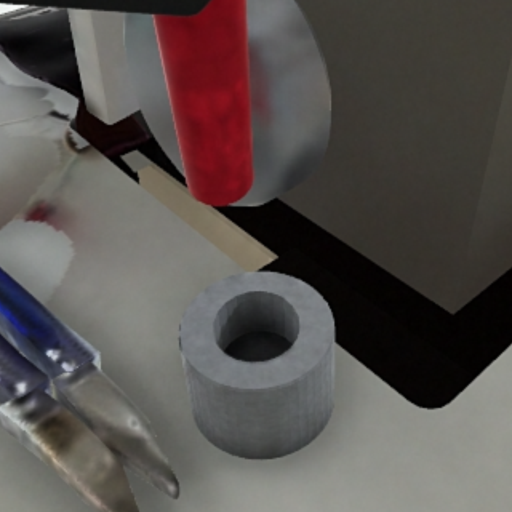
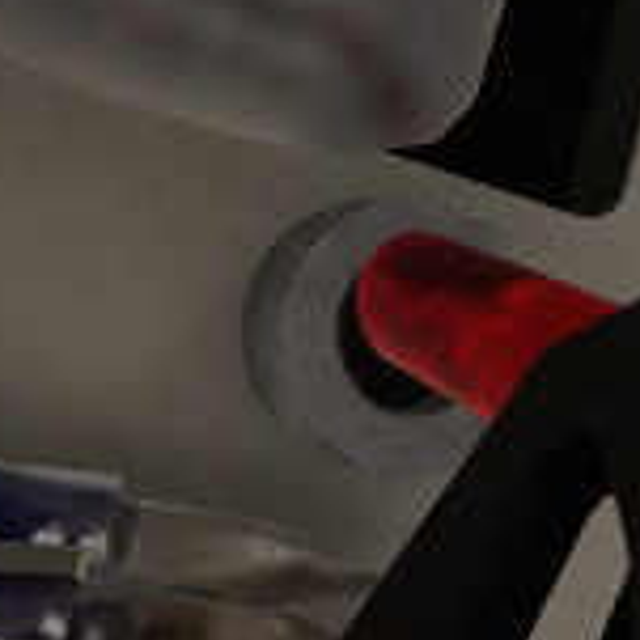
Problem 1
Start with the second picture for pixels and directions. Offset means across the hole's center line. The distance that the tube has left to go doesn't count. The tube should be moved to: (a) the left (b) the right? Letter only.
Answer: b
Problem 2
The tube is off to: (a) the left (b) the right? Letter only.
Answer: a
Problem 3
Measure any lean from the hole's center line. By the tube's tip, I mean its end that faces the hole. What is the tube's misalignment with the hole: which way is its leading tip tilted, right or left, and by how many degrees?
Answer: Left, 6 degrees
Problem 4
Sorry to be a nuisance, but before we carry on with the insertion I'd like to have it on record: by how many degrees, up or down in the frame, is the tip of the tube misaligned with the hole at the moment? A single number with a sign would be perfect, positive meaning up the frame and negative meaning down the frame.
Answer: +9°
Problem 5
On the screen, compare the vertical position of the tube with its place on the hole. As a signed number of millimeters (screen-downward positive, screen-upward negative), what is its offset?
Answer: -4.1 mm
